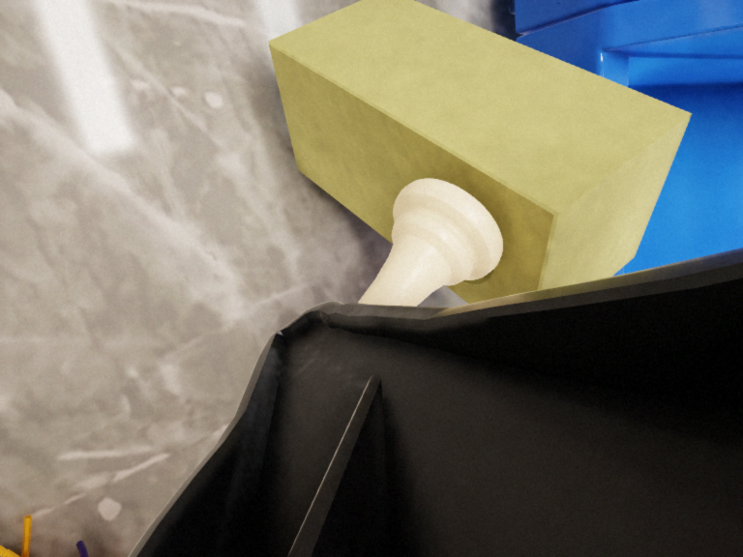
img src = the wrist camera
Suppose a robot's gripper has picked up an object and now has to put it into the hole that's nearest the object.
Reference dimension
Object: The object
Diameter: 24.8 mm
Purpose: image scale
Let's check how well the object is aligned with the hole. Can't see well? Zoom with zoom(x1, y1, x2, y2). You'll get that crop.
zoom(310, 40, 640, 370)
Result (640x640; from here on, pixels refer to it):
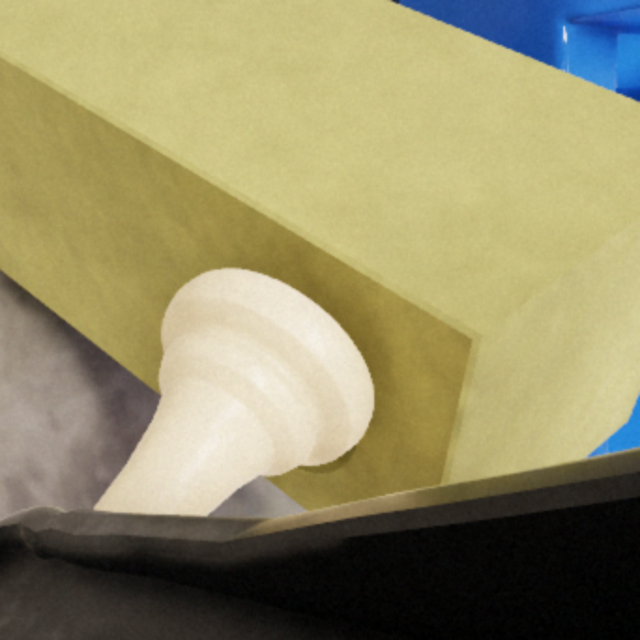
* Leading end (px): (275, 356)
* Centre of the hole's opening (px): (272, 376)
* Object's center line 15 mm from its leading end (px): (195, 453)
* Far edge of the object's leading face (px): (227, 391)
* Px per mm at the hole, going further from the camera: 4.3
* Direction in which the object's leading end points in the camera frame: [0.60, -0.69, 0.40]
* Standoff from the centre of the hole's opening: 6 mm
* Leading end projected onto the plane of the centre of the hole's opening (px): (315, 329)
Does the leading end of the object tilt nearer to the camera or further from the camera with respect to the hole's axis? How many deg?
Further, 3°
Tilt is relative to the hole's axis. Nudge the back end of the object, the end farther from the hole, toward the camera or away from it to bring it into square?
Away from it
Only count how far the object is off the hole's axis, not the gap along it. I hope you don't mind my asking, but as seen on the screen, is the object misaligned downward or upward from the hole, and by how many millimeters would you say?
Upward, 2 mm
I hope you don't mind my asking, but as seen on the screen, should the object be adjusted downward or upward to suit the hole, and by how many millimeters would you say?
Downward, 2 mm
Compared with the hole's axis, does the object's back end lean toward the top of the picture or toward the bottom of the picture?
Down
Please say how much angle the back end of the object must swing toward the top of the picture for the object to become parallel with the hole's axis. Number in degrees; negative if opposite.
14
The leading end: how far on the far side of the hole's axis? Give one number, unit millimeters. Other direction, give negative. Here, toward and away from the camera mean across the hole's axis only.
-13
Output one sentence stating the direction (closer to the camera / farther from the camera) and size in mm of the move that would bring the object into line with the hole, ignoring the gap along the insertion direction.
Move it 13 mm farther from the camera.
